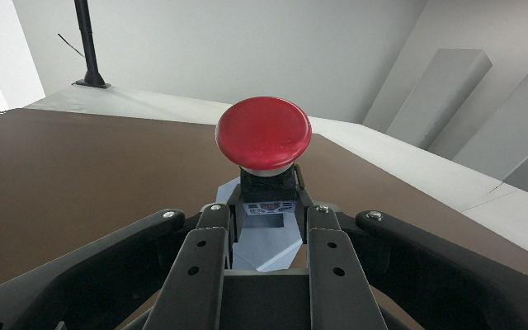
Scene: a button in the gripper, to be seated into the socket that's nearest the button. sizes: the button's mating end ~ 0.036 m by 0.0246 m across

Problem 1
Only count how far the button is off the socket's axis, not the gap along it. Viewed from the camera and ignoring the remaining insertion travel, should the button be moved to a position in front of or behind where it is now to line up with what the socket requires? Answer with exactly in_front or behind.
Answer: in_front
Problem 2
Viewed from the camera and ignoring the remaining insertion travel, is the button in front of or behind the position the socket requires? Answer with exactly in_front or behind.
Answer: behind
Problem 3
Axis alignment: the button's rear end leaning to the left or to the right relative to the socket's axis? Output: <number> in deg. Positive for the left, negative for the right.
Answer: 1
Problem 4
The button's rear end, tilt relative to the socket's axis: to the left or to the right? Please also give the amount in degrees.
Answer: 1° left
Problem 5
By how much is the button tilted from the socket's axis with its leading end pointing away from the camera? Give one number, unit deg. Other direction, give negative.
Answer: 1
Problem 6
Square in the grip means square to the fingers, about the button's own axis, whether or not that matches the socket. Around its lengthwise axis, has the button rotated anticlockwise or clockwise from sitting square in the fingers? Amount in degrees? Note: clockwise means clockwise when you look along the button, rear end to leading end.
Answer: 2° anticlockwise
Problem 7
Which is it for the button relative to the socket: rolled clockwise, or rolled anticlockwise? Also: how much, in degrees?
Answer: 2° anticlockwise
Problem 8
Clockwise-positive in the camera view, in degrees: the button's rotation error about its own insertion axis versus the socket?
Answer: -2°
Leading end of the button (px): [270, 200]
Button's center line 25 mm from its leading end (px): [267, 185]
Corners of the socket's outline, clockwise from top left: [234, 192], [282, 190], [284, 227], [230, 228]
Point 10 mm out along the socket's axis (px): [256, 203]
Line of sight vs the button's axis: 23°
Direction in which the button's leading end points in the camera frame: [0.09, 0.56, 0.82]
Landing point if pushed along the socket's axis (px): [270, 204]
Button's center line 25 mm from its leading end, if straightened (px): [268, 184]
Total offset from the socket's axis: 11 mm
